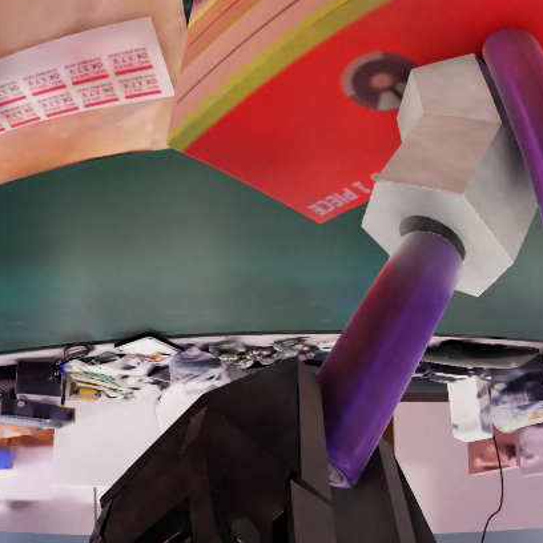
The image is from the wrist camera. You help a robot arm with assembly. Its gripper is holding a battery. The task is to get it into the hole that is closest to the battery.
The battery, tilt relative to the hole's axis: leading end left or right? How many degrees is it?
left, 1°
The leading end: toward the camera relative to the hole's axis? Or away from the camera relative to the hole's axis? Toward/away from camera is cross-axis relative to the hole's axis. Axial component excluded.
toward
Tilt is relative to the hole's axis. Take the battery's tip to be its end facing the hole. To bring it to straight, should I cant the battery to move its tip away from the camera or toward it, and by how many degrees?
Tip toward the camera, 12°
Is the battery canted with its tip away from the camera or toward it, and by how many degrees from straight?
Tip away from the camera, 12°
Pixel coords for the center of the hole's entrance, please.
[431, 241]
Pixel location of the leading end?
[431, 256]
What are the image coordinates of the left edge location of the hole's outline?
[399, 223]
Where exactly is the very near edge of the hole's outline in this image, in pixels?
[442, 223]
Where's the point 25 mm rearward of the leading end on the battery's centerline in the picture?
[395, 322]
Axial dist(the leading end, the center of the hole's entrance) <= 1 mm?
no
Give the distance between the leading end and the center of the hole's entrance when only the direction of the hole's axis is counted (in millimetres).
6 mm
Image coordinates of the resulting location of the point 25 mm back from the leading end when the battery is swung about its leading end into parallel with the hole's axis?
[388, 331]
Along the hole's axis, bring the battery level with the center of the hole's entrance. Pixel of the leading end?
[439, 242]
